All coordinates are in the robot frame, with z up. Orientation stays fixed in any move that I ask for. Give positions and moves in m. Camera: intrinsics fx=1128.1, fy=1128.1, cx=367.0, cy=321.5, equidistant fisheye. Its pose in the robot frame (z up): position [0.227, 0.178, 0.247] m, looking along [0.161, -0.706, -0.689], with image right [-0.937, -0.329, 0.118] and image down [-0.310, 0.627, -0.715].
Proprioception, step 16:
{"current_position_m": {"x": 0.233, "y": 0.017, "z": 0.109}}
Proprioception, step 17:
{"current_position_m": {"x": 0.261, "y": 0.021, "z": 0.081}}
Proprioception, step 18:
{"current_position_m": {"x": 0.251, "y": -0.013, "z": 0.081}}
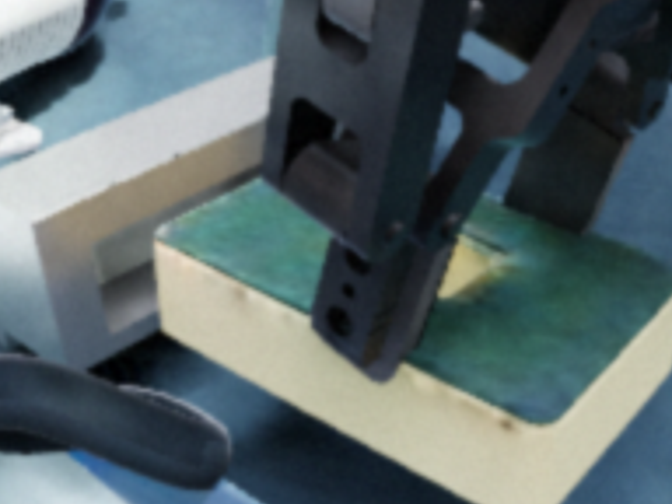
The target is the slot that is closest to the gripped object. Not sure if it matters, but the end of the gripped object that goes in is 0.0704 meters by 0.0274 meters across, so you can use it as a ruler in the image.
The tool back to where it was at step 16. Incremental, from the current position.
{"x": -0.018, "y": 0.030, "z": 0.028}
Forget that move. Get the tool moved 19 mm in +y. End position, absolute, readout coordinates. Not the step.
{"x": 0.251, "y": 0.006, "z": 0.081}
